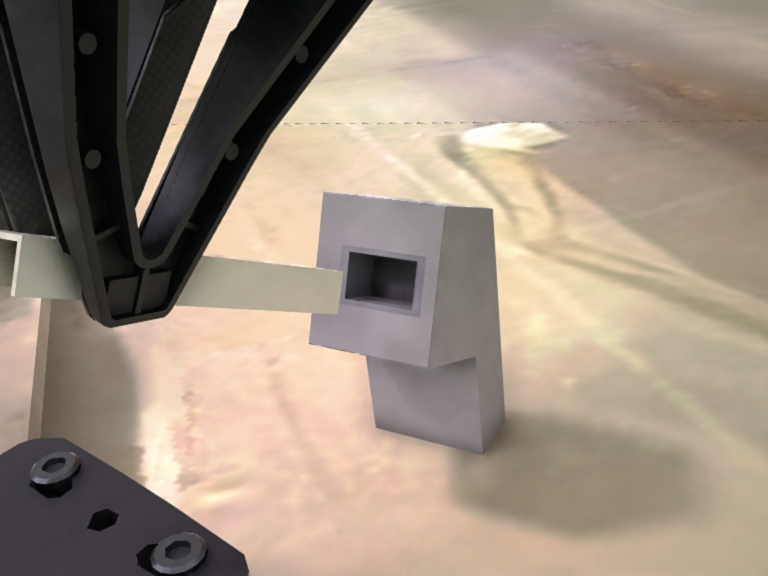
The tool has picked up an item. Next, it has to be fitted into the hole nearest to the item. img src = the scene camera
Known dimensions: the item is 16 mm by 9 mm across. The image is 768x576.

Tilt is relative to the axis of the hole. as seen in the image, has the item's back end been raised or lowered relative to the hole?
it's been raised.
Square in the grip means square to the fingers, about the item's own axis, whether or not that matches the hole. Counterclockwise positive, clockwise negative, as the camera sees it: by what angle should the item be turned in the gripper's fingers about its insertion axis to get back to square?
-13°
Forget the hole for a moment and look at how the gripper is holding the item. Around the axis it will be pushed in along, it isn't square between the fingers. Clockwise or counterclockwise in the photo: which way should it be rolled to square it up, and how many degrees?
clockwise, 13 degrees
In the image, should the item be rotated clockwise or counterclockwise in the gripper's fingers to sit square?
clockwise
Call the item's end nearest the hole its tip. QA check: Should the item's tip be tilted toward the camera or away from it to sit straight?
The tip should be tilted 7° away from the camera.
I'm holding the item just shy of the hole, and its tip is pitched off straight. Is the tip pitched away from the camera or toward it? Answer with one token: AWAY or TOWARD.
TOWARD
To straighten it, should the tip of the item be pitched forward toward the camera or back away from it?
The tip should be pitched back away from the camera.
